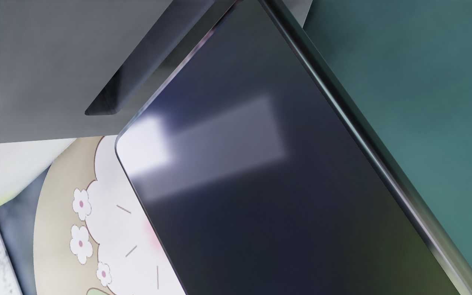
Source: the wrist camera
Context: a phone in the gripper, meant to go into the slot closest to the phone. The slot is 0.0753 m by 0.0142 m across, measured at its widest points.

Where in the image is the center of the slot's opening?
(157, 46)
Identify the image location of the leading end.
(180, 73)
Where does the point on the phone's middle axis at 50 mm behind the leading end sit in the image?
(269, 225)
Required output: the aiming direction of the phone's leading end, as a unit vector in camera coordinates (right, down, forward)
[-0.49, -0.83, 0.27]
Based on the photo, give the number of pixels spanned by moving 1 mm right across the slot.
3.3
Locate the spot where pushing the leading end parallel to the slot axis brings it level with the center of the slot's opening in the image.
(161, 36)
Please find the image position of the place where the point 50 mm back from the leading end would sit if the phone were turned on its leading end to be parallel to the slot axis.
(261, 229)
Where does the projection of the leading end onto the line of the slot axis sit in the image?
(175, 82)
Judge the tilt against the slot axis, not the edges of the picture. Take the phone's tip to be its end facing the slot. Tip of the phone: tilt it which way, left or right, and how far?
3° to the right
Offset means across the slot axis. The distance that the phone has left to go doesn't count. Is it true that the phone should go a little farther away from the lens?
Yes
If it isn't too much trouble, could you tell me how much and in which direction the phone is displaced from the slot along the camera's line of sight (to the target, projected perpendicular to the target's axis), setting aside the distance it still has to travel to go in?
4 mm toward the camera
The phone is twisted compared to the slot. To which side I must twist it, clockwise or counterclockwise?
Counterclockwise
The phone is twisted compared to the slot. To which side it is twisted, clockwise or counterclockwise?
Clockwise
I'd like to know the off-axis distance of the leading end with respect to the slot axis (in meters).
0.005 m
